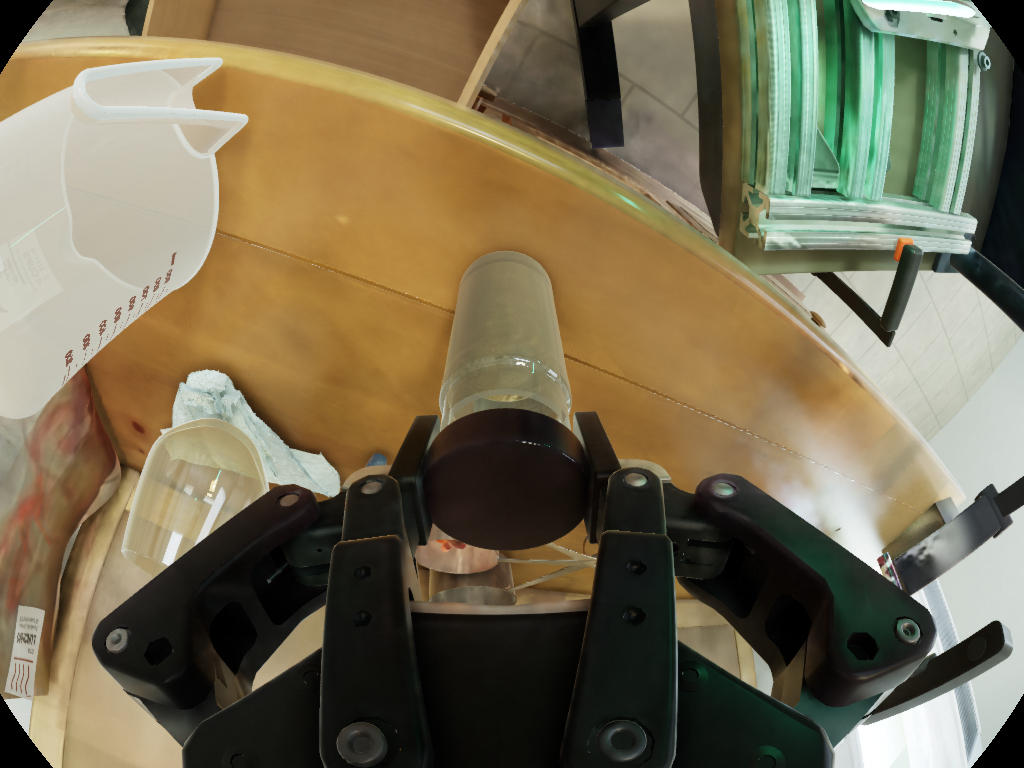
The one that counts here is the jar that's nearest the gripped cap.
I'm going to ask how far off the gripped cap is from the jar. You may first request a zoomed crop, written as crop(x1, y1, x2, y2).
crop(360, 340, 630, 610)
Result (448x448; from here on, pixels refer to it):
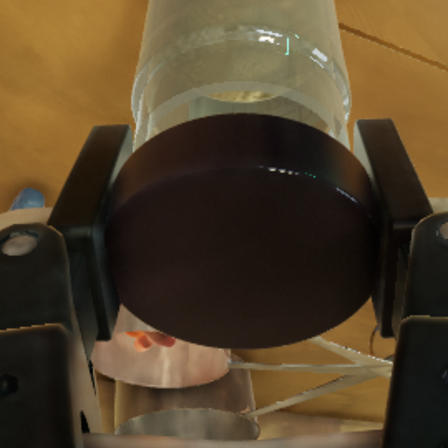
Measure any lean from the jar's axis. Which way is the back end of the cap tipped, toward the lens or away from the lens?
Toward the lens
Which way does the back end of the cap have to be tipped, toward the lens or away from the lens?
Away from the lens
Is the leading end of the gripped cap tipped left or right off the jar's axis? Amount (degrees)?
1° right
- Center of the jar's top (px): (241, 160)
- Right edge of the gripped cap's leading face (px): (375, 216)
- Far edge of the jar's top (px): (242, 223)
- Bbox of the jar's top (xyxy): [133, 83, 349, 222]
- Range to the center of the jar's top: 12.1 cm
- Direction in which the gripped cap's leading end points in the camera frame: [-0.01, -0.55, 0.83]
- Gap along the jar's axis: 13 mm
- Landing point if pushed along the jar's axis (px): (242, 160)
